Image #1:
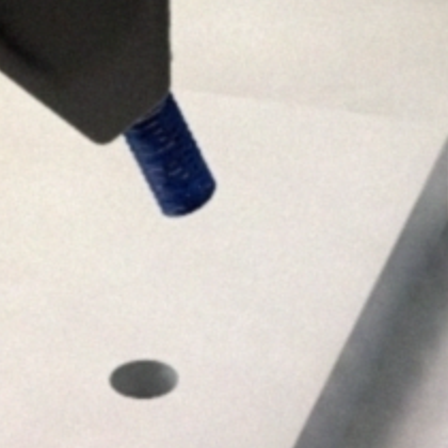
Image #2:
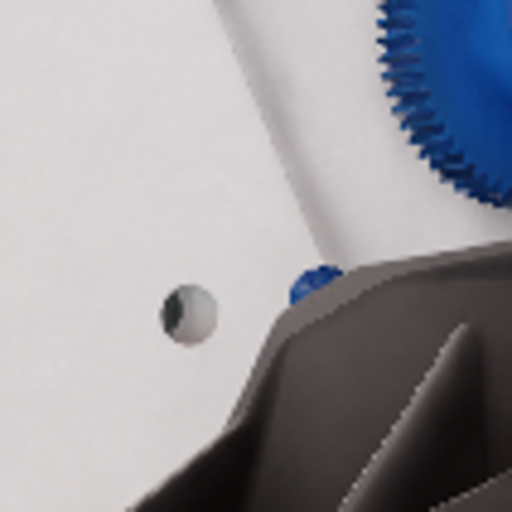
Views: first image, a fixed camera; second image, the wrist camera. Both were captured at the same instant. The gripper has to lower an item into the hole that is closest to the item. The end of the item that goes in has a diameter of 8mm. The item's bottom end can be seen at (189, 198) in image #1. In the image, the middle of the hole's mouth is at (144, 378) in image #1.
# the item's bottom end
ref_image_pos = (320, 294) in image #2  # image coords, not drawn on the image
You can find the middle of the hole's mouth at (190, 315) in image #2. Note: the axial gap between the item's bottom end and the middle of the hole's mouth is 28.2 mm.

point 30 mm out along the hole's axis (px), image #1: (137, 185)
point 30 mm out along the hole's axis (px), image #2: (291, 329)
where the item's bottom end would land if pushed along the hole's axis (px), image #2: (223, 286)
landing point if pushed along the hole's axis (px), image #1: (194, 380)

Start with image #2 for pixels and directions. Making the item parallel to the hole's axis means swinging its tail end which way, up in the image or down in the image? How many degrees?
up, 16.8 degrees

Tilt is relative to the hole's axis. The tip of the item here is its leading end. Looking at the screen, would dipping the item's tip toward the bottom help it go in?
Yes

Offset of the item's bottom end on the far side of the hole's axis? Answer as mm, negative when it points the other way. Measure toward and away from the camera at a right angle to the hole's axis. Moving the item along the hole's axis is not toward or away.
4.6

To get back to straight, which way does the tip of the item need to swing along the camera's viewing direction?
Toward the camera

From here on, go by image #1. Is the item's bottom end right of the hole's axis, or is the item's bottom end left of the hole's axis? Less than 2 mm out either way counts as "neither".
right

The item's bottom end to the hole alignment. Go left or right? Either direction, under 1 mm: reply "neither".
left
